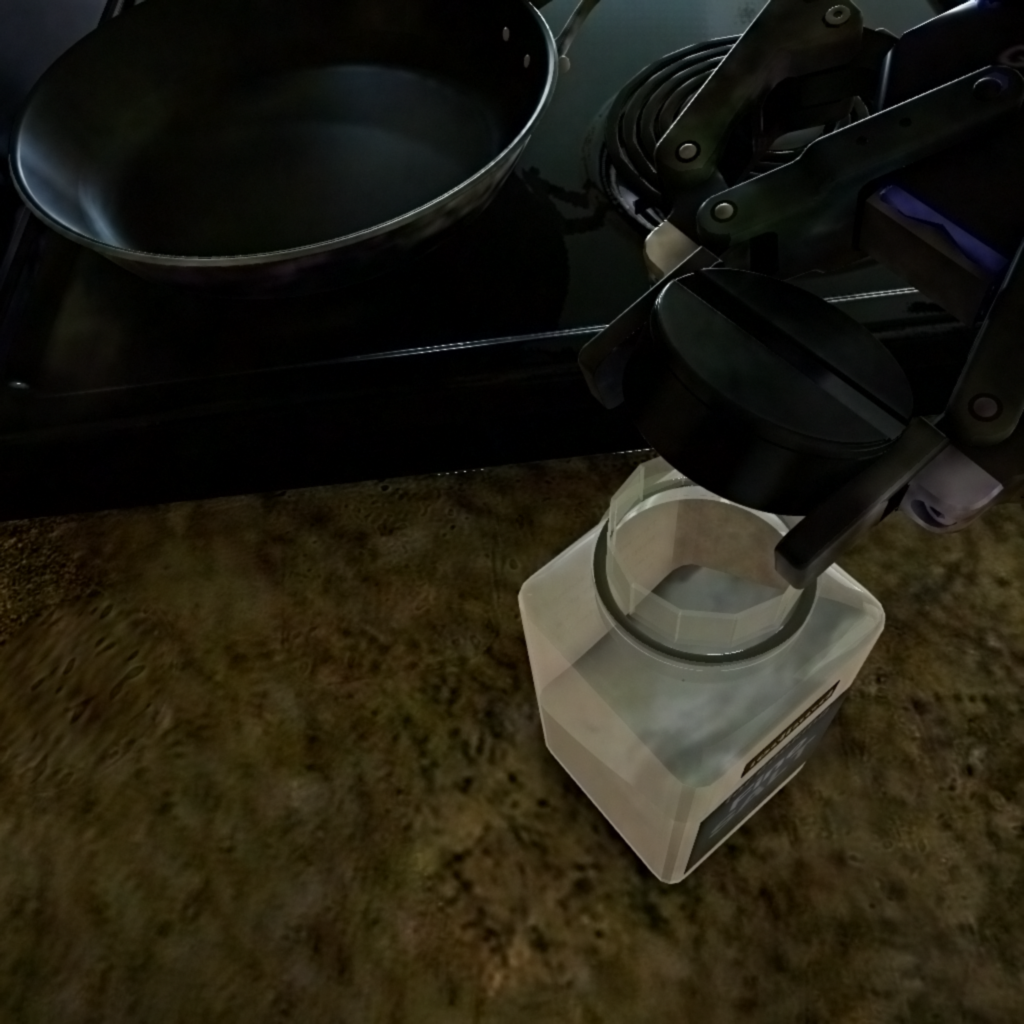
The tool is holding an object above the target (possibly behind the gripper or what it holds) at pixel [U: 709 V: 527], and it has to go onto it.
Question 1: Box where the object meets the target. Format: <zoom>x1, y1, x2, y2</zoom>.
<zoom>510, 210, 1000, 700</zoom>
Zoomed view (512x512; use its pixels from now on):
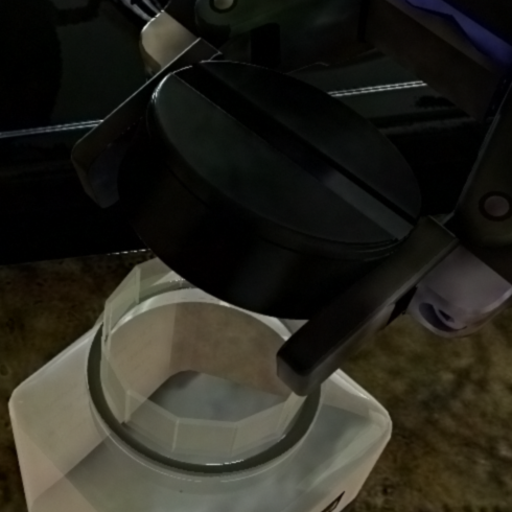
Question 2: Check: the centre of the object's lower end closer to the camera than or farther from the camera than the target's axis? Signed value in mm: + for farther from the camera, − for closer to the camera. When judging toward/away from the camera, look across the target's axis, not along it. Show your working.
Leading end at (243, 218), target at (208, 331)
Gap along the axis ≈ 28.0 mm
Pushed straight on, it lands at (228, 297)
Its miss has a component of 36.8 px farther from the camera
Scale that way ≈ 3.62 px/mm
Offset = 36.8 / 3.62 = 10.2 mm
Answer: 10.2
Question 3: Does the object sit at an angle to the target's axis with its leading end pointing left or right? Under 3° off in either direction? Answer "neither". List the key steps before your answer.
Leading end at (243, 218)
10 mm back along its center line: (266, 181)
If it were straight, that would be at (249, 185)
The difference has a component of 15.8 px right
At about 5.26 px/mm, that's 15.8 / 5.26 = 3.0 mm
Its upper end leans asin(3.0 / 10) = 17° that way, so its leading end points left
Answer: Left
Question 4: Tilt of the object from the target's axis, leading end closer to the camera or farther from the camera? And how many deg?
Closer, 14°
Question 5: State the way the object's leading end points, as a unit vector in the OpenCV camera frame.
[-0.26, 0.65, 0.71]
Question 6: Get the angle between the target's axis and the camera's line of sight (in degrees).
33°
